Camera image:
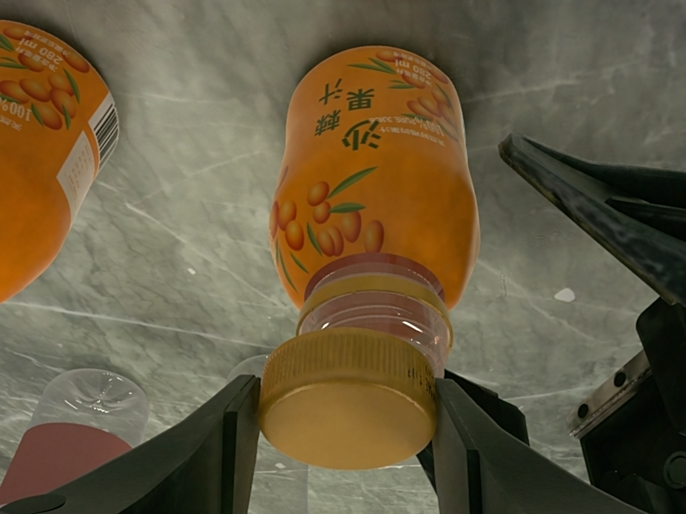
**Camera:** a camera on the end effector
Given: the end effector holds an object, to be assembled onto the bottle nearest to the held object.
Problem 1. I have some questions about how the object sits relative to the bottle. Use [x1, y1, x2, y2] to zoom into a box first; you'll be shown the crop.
[110, 124, 500, 514]
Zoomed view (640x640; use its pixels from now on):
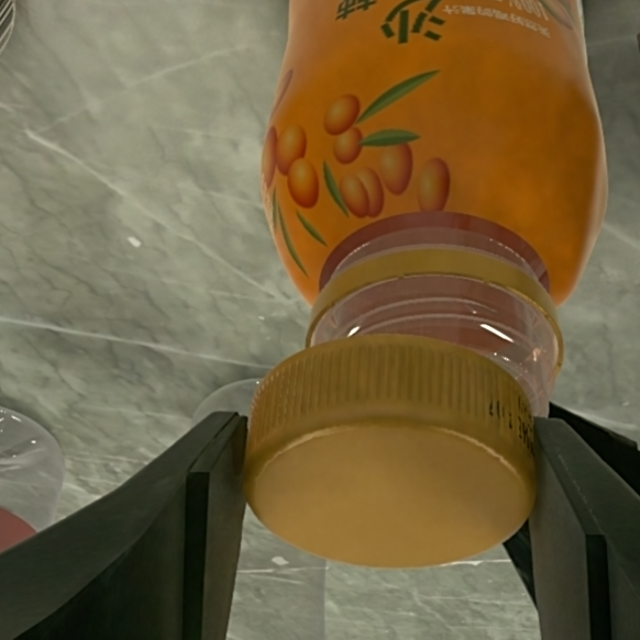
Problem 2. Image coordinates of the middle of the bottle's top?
(433, 413)
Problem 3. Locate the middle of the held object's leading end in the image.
(391, 422)
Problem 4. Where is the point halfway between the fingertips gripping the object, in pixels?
(391, 410)
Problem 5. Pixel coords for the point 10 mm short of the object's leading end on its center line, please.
(389, 484)
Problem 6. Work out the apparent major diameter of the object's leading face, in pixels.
282 px
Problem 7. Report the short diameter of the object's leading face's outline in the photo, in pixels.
162 px
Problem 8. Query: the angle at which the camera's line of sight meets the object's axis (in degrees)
55.6°
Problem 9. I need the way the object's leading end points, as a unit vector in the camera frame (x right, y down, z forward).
[0.04, -0.69, 0.72]
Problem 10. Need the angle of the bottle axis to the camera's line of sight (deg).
56.0°
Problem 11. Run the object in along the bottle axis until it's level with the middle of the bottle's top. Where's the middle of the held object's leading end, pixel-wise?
(392, 396)
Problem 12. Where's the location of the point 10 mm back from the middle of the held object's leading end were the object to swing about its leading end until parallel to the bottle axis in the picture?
(389, 484)
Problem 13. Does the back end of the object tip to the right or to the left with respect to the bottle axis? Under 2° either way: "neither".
neither
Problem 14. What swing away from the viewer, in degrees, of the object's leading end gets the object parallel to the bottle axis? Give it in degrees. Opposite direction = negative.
-1.0
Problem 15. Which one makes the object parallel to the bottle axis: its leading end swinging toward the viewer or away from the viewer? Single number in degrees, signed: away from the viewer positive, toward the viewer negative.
-1.0
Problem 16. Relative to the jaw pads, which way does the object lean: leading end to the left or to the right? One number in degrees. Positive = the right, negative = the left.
-0.1
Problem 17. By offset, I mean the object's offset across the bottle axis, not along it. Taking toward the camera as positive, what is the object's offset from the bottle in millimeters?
4 mm
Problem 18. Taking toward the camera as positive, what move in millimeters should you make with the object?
-4 mm
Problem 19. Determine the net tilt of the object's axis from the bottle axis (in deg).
1.0°
